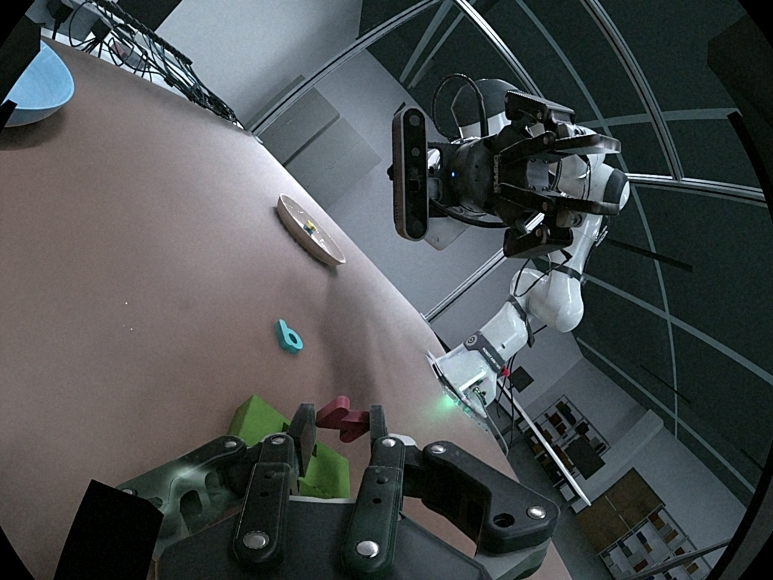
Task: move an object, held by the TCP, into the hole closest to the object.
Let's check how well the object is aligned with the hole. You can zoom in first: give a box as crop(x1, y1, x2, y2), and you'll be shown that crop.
crop(220, 370, 360, 510)
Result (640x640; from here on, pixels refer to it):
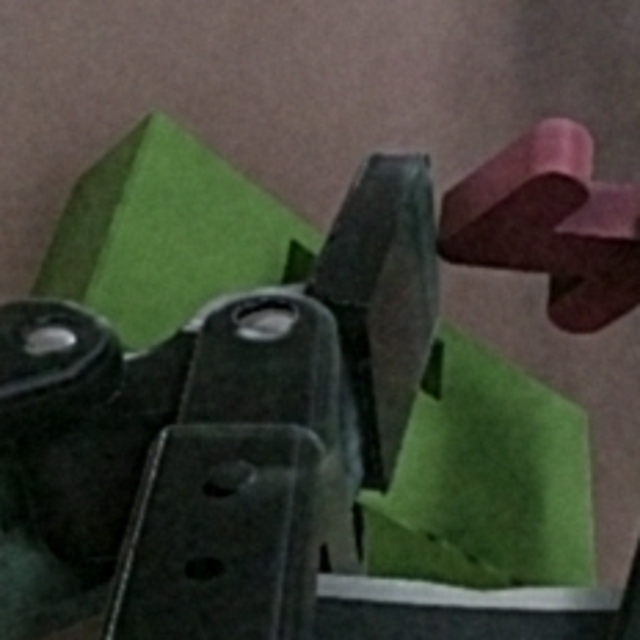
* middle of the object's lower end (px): [507, 274]
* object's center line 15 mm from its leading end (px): [589, 216]
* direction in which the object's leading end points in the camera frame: [-0.71, 0.65, 0.27]
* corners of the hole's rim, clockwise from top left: [291, 236], [444, 342], [440, 402], [278, 295]

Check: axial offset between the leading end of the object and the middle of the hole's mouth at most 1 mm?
no

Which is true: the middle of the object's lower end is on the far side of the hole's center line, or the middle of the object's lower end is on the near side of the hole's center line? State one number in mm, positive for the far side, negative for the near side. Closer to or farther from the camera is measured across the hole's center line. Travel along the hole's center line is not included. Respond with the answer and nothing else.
-4.6

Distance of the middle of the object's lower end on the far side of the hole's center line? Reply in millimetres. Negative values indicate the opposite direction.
-4.6

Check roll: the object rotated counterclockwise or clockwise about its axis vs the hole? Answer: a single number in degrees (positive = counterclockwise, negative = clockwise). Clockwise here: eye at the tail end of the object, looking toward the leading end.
+2.5
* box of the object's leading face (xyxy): [427, 204, 581, 340]

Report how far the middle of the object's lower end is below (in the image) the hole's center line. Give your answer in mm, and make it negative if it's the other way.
+5.4

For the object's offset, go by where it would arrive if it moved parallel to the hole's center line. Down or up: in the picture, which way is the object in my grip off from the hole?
down
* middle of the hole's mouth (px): [365, 321]
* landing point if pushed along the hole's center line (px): [373, 366]

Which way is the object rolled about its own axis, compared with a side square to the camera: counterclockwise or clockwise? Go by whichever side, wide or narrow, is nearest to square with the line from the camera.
counterclockwise

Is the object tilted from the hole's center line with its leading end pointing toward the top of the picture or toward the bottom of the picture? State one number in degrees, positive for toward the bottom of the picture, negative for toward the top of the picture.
-0.3

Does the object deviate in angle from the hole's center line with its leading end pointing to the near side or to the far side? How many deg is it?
8.8 deg to the far side

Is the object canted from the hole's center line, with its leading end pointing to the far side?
yes
